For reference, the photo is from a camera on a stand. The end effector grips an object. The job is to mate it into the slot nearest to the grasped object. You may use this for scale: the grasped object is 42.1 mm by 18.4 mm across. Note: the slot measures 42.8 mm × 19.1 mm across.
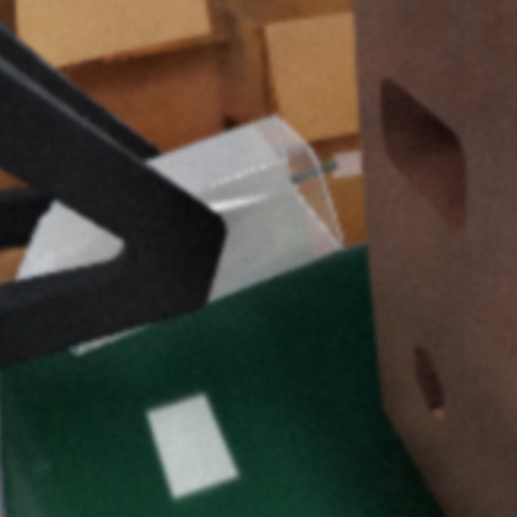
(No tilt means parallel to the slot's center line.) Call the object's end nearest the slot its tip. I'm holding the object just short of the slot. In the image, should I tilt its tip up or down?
Down
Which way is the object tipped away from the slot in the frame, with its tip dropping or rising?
rising
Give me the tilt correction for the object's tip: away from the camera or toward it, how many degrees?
Away from the camera, 3°
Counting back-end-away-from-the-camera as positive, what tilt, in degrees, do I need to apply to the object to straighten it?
-3 degrees
